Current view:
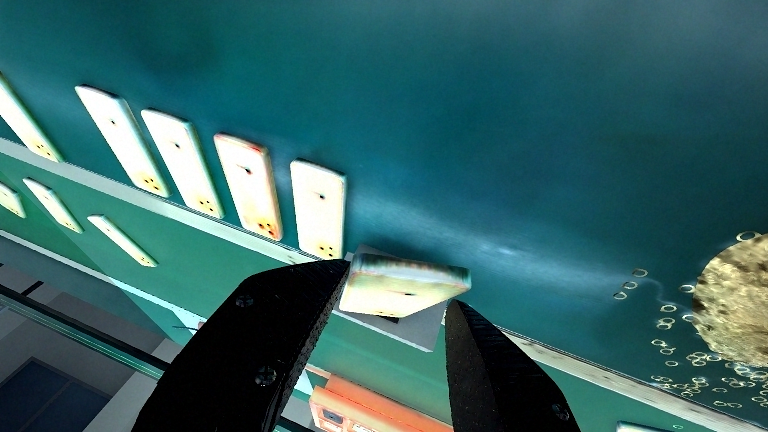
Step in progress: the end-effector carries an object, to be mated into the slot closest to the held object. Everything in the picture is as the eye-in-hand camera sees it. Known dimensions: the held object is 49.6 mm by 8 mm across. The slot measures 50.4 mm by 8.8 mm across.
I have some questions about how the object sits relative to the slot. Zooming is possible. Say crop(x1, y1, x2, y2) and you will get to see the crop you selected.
crop(310, 250, 440, 380)
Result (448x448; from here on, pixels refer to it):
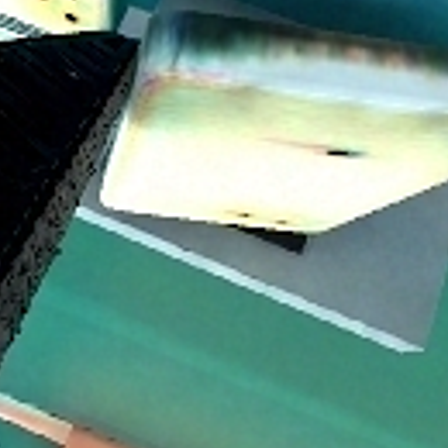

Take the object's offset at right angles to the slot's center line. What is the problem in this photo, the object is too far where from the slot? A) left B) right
B

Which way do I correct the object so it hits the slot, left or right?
left

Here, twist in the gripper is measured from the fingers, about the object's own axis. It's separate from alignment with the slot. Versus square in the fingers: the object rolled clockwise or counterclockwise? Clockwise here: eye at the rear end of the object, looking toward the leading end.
counterclockwise

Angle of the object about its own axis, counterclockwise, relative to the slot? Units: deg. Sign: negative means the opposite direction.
16

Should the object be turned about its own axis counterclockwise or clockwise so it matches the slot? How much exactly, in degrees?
16° clockwise

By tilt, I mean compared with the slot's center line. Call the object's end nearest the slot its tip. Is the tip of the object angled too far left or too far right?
Too far left

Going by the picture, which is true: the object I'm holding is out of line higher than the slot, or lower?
lower

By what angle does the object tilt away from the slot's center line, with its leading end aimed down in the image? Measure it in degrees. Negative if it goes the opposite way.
-1

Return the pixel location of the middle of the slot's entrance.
x=207, y=195

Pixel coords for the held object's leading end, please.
x=213, y=203

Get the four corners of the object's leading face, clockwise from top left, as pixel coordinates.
x=113, y=172, x=314, y=197, x=311, y=234, x=108, y=209

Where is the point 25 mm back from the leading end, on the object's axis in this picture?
x=230, y=187

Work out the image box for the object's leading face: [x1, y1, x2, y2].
[108, 172, 314, 234]

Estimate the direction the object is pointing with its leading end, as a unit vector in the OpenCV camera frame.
[-0.18, 0.41, 0.90]

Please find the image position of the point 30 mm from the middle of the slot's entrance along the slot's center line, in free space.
x=206, y=172

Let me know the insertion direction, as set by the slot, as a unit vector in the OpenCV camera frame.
[-0.04, 0.43, 0.90]

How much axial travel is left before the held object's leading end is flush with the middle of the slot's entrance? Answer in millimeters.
Hard to tell when looking along the axis: about 0 to 12 mm. A side view would help.

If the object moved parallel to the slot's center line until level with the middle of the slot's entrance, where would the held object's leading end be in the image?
x=213, y=206

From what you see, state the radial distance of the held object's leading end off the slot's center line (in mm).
2.9
